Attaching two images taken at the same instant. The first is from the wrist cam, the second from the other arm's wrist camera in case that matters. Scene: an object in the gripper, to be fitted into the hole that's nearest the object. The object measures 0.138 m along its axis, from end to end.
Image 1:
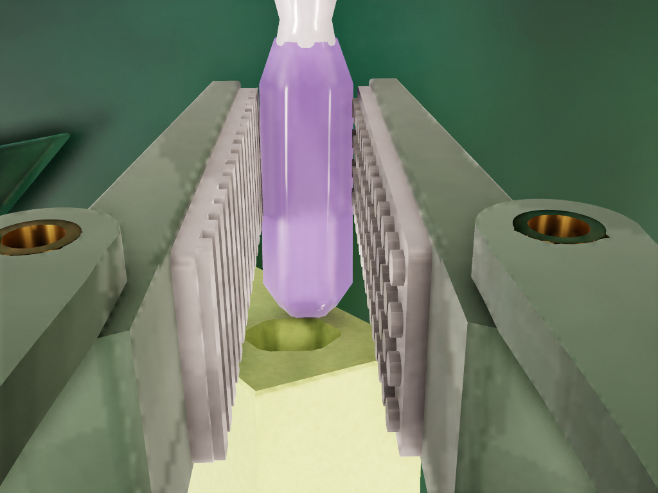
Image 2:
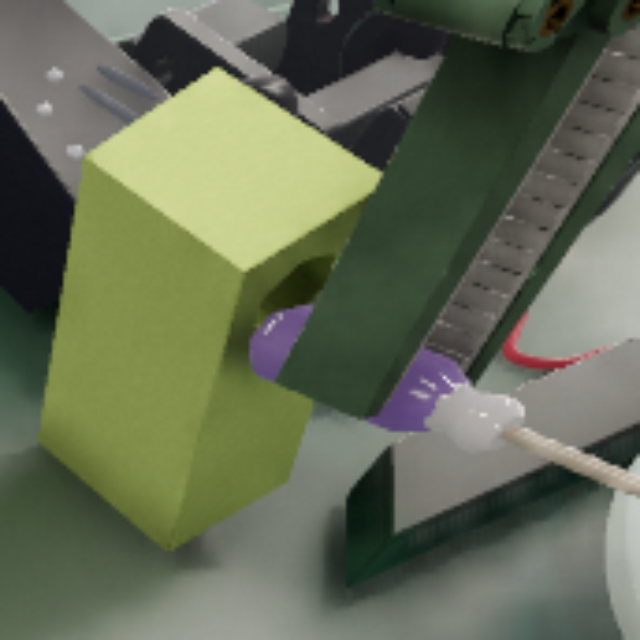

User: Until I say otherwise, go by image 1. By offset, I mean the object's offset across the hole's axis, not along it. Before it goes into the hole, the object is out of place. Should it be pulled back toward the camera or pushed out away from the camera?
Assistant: Pulled back
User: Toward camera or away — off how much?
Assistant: 7.5 mm away from the camera.
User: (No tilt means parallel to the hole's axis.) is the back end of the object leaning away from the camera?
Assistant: no
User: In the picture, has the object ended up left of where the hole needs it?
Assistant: No
